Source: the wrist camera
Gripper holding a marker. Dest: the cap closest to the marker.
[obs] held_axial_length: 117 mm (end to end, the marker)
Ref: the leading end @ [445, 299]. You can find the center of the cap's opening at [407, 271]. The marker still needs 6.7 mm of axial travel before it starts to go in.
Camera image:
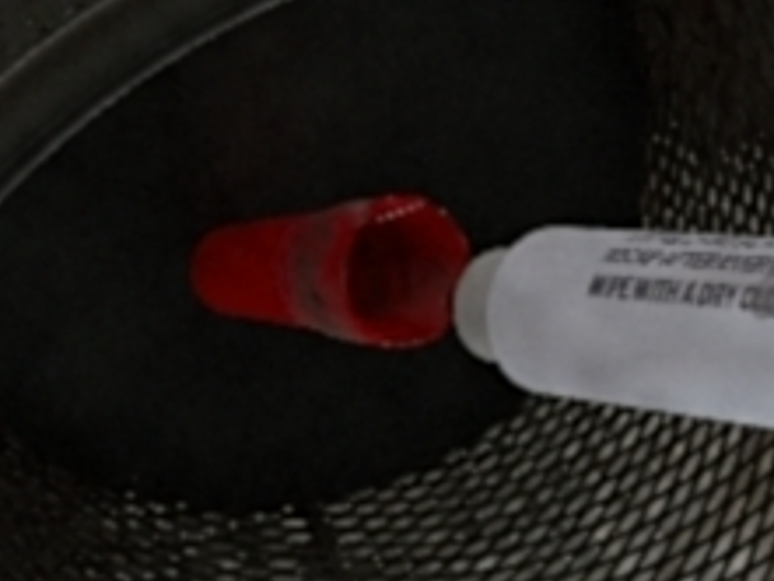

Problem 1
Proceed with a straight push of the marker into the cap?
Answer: Not yet. Tilt the marker's back end 2 degrees up in the image, pivoting on its leading end. Move the marker 2 mm up in the image. Then slide it straight in.
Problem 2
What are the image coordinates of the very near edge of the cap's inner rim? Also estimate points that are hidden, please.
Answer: [346, 269]
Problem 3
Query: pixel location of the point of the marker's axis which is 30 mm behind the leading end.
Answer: [676, 322]
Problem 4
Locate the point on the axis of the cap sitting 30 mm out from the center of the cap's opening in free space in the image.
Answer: [615, 274]
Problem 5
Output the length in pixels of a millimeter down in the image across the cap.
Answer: 10.7
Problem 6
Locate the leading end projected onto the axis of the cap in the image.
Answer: [449, 272]
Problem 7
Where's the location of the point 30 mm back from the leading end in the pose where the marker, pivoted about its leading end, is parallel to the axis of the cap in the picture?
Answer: [668, 306]
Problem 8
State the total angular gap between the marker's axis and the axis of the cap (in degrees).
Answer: 3 degrees
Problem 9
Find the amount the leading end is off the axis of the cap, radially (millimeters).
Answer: 2 mm
